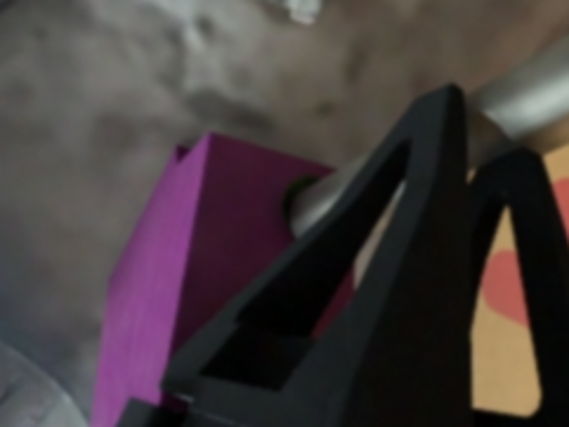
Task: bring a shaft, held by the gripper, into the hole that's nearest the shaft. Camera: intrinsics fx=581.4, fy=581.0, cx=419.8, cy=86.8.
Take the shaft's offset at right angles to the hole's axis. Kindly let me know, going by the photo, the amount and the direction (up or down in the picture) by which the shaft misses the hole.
Down, 3 mm
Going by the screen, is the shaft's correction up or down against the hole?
The correction is up on the screen.
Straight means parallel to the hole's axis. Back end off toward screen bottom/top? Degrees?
Toward screen bottom, 3°
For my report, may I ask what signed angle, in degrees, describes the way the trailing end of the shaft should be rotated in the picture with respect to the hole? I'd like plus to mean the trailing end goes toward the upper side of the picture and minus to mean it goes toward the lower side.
+3°
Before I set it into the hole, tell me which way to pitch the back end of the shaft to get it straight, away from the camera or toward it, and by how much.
Toward the camera by 2°
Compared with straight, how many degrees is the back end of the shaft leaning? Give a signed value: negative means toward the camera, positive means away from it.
+2°
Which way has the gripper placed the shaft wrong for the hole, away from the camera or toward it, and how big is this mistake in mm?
Toward the camera, 3 mm.
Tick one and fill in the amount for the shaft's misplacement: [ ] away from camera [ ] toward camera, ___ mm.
Toward camera, 3 mm
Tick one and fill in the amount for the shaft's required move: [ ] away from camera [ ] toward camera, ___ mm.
Away from camera, 3 mm
